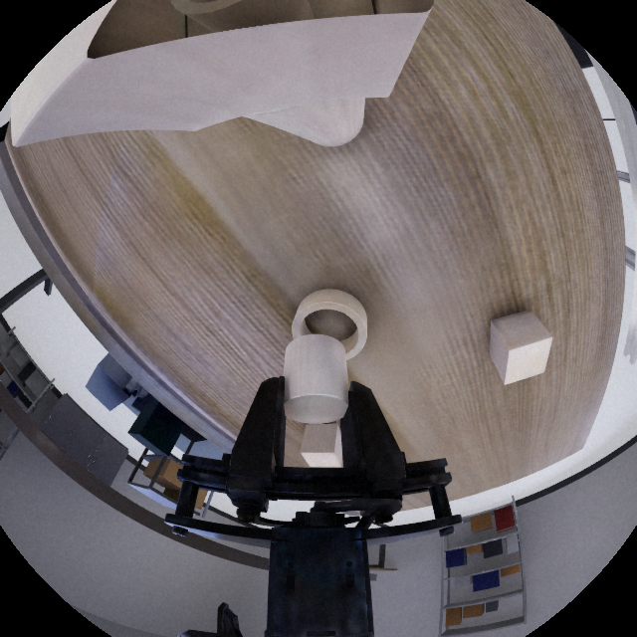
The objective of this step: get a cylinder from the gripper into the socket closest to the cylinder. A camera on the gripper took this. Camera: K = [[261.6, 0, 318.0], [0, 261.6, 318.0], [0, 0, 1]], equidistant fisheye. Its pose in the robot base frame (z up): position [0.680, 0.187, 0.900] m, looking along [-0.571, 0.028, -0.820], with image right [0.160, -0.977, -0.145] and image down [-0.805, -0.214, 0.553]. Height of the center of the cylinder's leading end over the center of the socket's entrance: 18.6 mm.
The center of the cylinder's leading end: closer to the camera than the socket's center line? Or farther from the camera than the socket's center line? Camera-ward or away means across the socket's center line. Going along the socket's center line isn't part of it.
Closer
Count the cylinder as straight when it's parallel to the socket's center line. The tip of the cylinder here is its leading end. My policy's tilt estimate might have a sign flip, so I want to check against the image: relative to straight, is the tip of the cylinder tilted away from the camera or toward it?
The tip is tilted toward the camera.
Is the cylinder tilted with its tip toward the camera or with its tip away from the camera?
It's tilted 9° with its tip toward the camera.
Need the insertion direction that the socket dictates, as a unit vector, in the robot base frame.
[0.00, 0.00, -1.00]
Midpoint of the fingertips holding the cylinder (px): [315, 394]
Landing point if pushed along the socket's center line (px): [320, 331]
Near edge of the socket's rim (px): [334, 310]
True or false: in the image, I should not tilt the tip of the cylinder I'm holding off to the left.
True
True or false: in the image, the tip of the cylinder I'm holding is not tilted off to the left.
False
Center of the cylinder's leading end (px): [315, 353]
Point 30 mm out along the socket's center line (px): [321, 374]
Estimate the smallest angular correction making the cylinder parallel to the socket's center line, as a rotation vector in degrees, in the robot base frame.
[-10, 9, 0]
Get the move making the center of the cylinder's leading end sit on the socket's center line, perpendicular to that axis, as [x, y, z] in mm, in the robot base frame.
[-1.5, -4.8, 0.0]
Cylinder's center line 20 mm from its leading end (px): [315, 389]
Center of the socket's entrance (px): [328, 335]
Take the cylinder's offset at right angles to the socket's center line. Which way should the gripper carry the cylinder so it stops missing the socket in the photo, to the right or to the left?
It should carry it to the right.
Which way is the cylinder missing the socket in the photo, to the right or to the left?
It's missing it to the left.
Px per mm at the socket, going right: 1.8
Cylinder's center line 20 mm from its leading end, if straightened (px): [308, 384]
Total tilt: 14°
